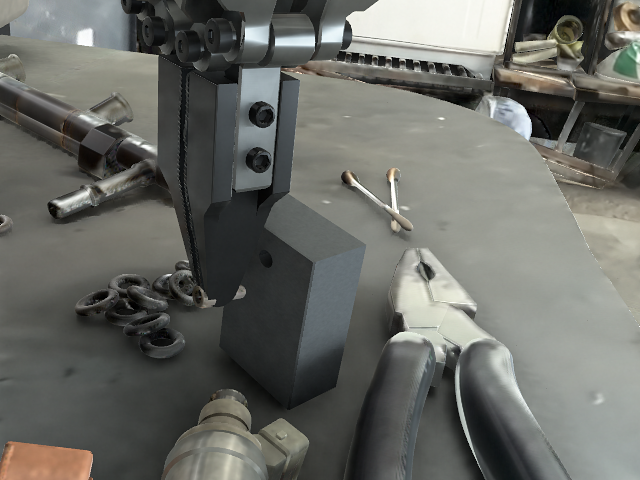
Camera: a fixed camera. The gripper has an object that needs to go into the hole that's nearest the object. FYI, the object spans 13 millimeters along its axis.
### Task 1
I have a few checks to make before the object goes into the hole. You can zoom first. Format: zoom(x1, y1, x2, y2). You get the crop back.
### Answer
zoom(180, 200, 370, 390)
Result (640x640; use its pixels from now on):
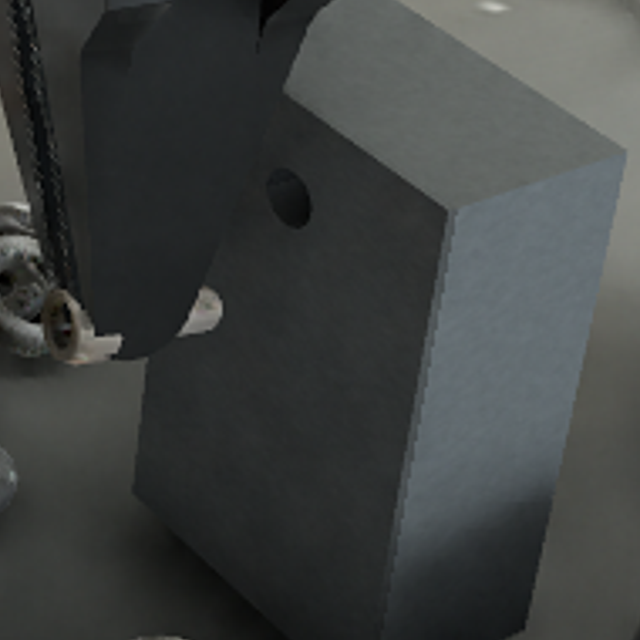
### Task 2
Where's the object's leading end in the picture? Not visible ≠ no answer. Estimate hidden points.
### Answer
[212, 306]
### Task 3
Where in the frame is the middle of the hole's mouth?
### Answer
[289, 198]
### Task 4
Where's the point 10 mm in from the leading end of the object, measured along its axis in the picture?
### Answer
[100, 319]
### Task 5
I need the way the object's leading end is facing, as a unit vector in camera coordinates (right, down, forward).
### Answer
[0.77, -0.05, 0.63]
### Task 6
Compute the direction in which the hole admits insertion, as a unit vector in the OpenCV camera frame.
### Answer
[0.73, -0.23, 0.64]
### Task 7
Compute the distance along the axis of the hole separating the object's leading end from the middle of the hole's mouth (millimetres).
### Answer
14.8 mm
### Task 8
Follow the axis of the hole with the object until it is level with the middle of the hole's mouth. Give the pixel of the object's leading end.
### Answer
[358, 256]
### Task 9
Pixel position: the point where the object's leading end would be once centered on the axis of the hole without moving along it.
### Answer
[144, 243]
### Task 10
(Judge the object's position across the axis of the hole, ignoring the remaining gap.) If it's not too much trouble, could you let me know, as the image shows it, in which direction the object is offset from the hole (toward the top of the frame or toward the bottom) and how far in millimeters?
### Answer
Toward the bottom of the frame, 6.3 mm
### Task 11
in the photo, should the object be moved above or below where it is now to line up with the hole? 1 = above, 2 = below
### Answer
1
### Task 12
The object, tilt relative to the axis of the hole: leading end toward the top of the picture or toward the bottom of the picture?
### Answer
down
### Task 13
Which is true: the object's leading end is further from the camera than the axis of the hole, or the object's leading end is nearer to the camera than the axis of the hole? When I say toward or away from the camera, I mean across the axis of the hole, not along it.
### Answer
nearer
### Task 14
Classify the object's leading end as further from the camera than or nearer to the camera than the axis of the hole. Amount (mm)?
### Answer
nearer, 6.6 mm
